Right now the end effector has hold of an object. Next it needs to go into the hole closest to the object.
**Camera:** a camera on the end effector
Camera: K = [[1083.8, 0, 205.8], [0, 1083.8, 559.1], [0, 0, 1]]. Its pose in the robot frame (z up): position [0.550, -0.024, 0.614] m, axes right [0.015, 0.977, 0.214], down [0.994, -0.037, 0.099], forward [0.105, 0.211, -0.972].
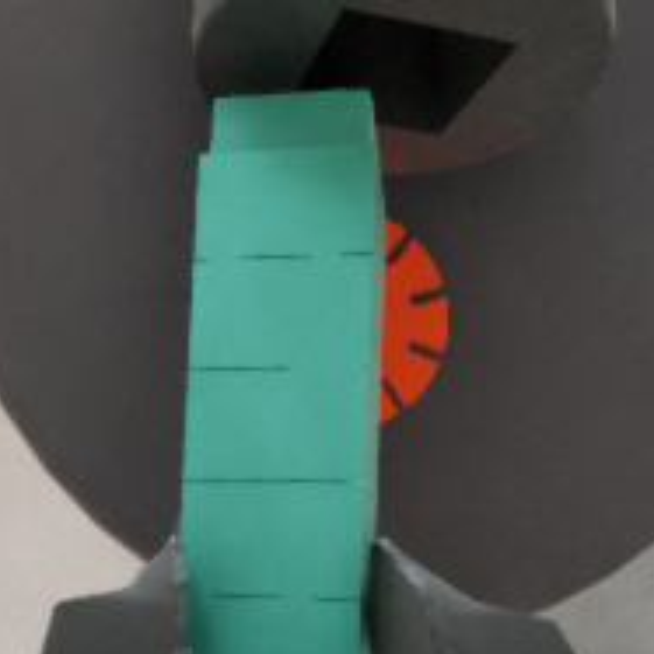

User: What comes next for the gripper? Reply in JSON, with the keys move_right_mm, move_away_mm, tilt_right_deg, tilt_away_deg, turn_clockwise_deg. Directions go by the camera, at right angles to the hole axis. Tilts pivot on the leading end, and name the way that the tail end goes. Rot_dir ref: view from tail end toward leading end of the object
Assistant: {"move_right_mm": 11.4, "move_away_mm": -3.5, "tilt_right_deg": 0, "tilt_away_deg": -2, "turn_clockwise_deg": 25}
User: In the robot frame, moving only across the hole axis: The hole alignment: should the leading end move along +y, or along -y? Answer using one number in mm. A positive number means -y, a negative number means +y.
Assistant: -9.7
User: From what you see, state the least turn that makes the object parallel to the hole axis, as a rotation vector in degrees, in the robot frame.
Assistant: [0, -1, -1]
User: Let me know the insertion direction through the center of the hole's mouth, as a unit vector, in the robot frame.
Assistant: [-0.97, 0.12, -0.21]
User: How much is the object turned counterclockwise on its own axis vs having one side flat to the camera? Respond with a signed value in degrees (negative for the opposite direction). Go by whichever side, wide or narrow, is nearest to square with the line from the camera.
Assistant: 9
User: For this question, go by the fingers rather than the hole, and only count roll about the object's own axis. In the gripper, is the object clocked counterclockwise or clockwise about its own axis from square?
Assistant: counterclockwise
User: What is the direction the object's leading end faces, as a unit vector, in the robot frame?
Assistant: [-0.98, 0.10, -0.18]
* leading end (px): (300,130)
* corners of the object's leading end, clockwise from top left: (212,96), (370,85), (379,160), (241,167)
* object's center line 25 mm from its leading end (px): (292,324)
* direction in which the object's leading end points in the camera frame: [0.05, -0.99, 0.10]
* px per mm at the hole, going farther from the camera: 4.7
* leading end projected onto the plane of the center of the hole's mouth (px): (302,93)
